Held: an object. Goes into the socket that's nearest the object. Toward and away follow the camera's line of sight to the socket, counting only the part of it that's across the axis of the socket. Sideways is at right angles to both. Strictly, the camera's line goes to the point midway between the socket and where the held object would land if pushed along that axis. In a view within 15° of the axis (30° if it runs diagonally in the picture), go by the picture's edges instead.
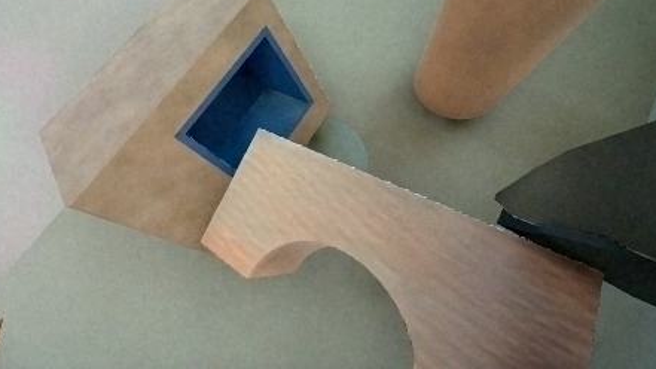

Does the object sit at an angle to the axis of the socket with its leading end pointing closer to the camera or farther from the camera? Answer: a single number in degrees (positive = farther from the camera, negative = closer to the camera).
-9
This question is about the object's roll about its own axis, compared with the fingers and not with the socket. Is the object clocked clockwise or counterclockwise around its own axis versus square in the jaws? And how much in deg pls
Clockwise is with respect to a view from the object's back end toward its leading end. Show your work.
Across its leading end, its midline runs from (231, 244) to (280, 144)
Square in the fingers, that would run from (232, 244) to (279, 144)
So it's rolled about 2° clockwise
Answer: 2° clockwise
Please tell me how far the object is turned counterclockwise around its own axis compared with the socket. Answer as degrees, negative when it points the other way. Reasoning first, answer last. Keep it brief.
Across its leading end, its midline runs from (231, 244) to (280, 144)
Matched to the socket, that would run from (228, 243) to (282, 146)
So it's rolled about 7° counterclockwise
Answer: 7
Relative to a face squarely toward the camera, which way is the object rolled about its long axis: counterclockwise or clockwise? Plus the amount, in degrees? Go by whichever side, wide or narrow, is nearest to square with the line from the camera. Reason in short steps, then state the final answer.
Across its leading end, its midline runs from (231, 244) to (280, 144)
Square to the camera, that would run from (229, 243) to (281, 146)
So it's rolled about 4° counterclockwise
Answer: 4° counterclockwise
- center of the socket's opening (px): (257, 115)
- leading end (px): (256, 192)
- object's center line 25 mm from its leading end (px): (341, 240)
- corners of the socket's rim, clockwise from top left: (265, 36), (309, 102), (251, 183), (184, 134)
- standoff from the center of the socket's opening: 7.6 mm
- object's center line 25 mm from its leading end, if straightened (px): (330, 251)
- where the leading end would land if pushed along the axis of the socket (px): (240, 179)
